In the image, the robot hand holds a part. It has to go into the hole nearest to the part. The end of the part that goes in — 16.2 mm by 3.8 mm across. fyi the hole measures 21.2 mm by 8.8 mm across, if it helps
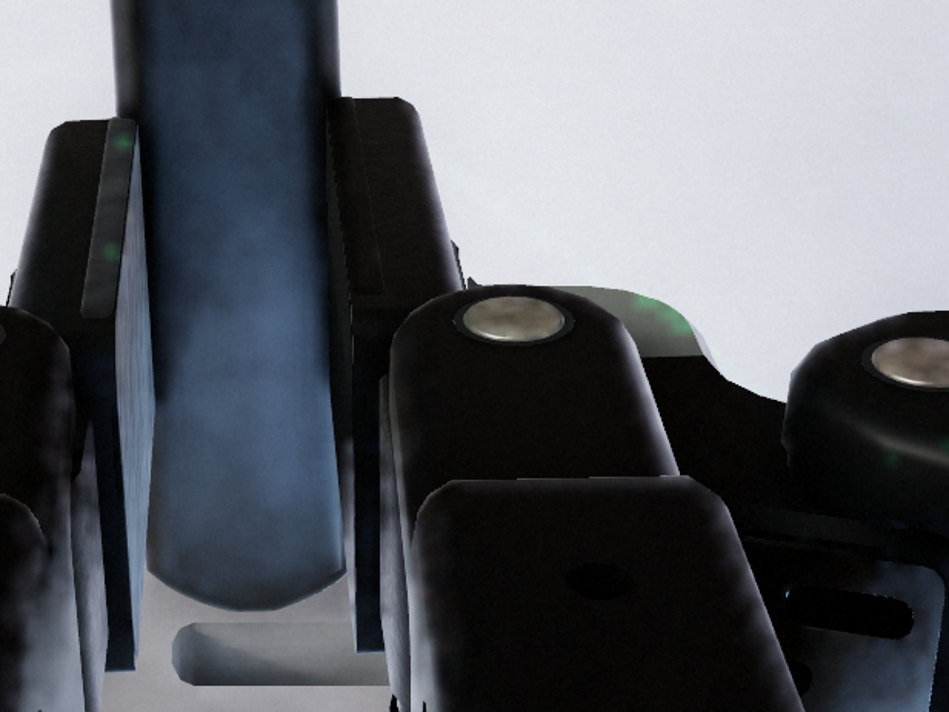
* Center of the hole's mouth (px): (308, 653)
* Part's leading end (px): (251, 606)
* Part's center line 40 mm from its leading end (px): (230, 111)
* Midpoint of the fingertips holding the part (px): (235, 240)
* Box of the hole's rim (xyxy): [171, 622, 447, 685]
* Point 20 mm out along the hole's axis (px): (317, 423)
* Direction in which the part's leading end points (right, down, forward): [0.05, 0.87, 0.48]
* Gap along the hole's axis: 4.0 mm
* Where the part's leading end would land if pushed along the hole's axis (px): (250, 649)
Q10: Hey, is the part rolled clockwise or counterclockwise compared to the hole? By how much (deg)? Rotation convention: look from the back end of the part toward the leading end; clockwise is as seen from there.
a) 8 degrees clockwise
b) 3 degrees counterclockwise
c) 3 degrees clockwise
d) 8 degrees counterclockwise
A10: c
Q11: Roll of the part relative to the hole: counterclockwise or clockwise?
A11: Clockwise
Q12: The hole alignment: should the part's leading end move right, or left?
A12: Right
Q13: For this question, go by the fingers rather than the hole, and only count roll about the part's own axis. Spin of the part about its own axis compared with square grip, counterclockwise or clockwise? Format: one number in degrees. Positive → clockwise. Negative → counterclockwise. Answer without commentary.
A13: 2
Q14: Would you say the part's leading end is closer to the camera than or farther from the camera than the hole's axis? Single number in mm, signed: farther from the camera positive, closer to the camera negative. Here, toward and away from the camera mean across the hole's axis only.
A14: 0.2
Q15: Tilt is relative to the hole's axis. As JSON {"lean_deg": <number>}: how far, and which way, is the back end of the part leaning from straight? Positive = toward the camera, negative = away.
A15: {"lean_deg": 2}
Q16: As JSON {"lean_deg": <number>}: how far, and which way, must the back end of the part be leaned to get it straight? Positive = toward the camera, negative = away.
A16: {"lean_deg": -2}
